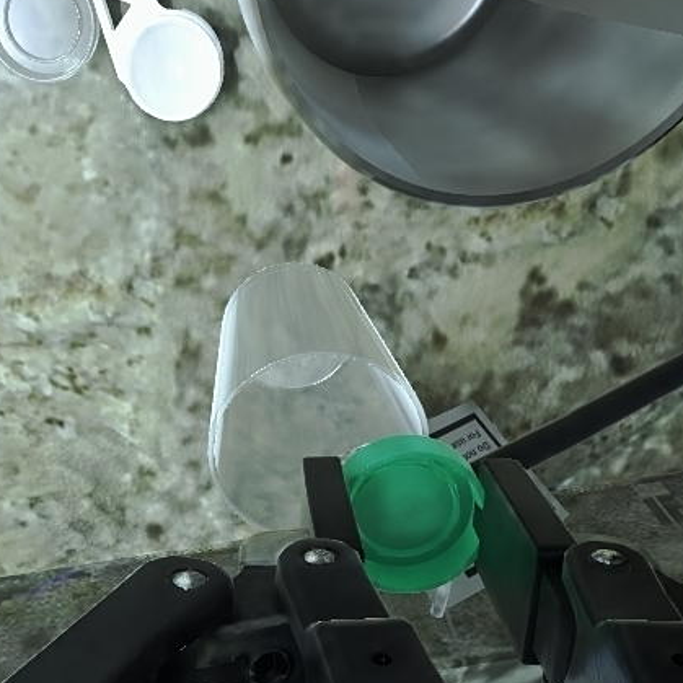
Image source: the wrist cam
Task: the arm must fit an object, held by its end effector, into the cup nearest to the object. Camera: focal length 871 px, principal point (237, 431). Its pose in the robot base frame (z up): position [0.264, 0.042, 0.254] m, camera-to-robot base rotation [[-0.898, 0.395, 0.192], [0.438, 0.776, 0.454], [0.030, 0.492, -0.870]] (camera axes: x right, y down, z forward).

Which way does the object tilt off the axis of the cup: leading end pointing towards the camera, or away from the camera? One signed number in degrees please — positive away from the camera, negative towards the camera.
8.2

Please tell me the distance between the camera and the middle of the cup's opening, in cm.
20.9 cm

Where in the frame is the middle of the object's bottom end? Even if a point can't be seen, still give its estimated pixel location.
(402, 503)

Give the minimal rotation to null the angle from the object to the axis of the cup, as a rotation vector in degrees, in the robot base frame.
[-8, 1, 0]

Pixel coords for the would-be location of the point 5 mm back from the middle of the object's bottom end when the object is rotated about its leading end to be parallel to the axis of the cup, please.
(407, 517)

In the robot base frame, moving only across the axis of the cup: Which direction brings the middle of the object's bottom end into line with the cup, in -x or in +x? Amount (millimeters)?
15.0 mm +x

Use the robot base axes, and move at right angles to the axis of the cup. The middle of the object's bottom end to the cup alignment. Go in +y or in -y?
+y

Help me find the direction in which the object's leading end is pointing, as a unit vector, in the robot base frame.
[0.02, 0.14, -0.99]

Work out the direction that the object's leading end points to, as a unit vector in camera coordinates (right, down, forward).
[0.02, -0.37, 0.93]

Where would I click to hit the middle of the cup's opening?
(318, 452)

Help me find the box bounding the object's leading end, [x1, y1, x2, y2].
[326, 433, 478, 569]

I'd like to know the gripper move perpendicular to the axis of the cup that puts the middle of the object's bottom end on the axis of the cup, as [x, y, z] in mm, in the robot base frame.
[15.0, 2.9, 0.0]

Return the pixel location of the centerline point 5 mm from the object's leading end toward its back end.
(406, 514)

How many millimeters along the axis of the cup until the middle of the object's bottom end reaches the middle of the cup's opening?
35.6 mm

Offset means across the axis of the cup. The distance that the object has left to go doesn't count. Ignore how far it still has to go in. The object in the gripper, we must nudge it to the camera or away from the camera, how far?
Away from the camera, 5.2 mm.

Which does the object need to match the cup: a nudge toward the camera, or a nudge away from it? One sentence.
It needs a nudge away from the camera.

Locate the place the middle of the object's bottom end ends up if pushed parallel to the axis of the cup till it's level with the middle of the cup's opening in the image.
(372, 417)

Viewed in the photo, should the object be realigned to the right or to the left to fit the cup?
Left

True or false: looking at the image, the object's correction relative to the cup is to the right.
False
